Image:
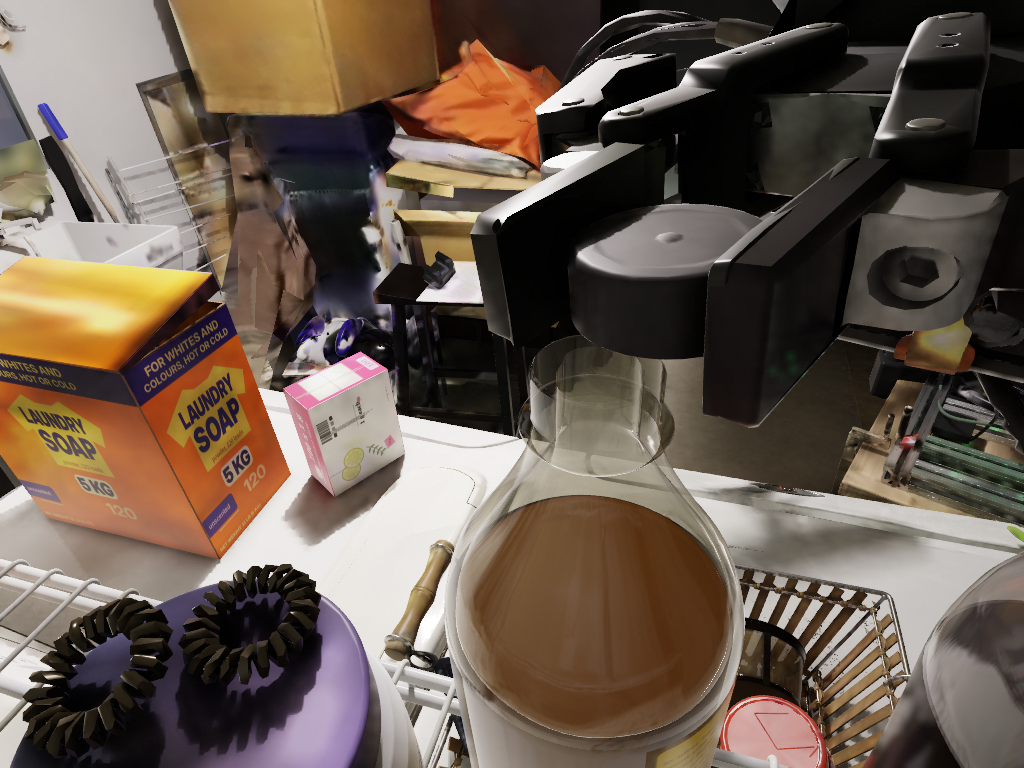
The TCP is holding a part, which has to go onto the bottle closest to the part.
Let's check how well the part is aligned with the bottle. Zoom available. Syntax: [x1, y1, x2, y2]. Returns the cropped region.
[500, 150, 950, 600]
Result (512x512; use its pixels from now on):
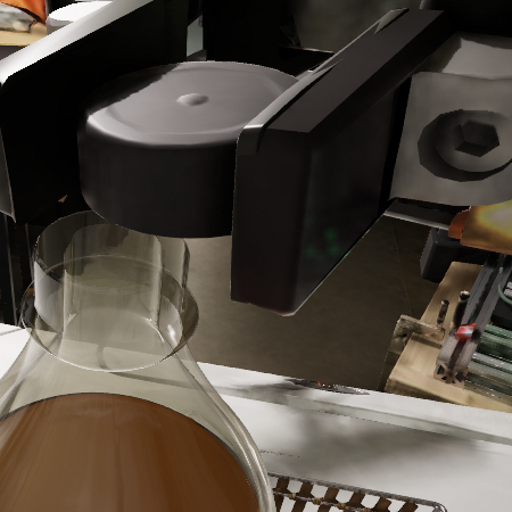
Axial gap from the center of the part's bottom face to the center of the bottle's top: 14 mm
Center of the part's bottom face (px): (191, 179)
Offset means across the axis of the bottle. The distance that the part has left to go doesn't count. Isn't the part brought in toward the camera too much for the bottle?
Yes
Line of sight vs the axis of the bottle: 57 degrees
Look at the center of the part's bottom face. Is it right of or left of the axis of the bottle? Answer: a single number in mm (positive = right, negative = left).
11
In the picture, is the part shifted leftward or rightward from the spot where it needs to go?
It's shifted rightward.
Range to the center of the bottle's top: 10.7 cm
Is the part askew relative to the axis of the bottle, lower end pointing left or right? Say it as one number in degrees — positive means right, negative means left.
4
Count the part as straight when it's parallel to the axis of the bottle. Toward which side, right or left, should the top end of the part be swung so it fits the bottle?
right
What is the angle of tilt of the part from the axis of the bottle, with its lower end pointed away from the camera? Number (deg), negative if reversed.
1
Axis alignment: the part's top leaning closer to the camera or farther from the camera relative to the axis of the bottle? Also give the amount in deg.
1 degree closer
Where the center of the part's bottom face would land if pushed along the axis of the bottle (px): (183, 264)
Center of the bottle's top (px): (109, 244)
